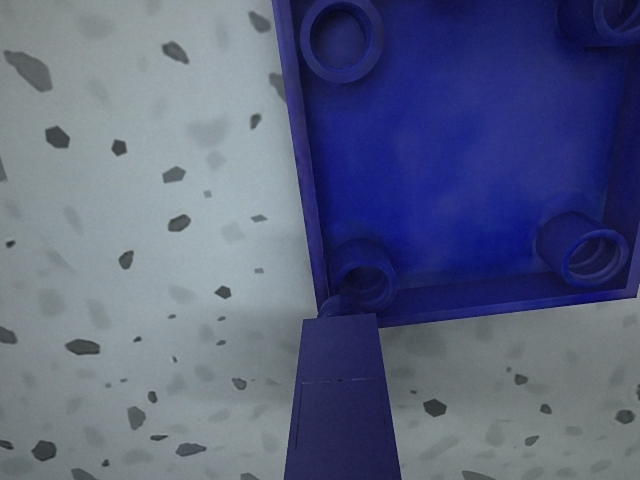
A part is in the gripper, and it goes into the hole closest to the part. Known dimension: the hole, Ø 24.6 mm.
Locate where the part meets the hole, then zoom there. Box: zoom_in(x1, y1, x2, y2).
zoom_in(250, 190, 520, 460)
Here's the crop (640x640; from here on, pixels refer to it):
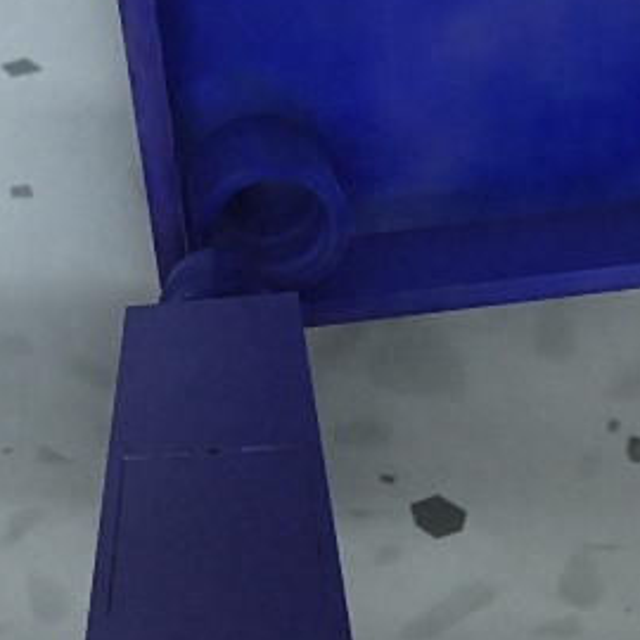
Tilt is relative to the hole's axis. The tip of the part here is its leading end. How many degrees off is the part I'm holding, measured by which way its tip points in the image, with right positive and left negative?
3°
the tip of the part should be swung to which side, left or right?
left
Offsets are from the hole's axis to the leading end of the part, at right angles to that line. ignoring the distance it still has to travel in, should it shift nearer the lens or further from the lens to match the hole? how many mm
nearer the lens, 4.2 mm
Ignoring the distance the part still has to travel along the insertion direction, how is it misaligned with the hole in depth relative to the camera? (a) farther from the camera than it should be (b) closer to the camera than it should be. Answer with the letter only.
a
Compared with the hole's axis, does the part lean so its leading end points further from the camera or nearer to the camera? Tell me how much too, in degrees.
1° further
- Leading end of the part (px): [218, 289]
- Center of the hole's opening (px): [272, 232]
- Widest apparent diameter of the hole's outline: 121 px
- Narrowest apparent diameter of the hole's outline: 103 px
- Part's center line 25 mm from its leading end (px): [220, 367]
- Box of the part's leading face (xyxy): [167, 245, 269, 331]
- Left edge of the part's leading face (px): [168, 296]
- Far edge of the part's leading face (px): [227, 331]
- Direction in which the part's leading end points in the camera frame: [0.03, -0.40, 0.92]
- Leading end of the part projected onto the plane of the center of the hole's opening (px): [214, 260]
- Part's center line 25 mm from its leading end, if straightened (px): [229, 368]
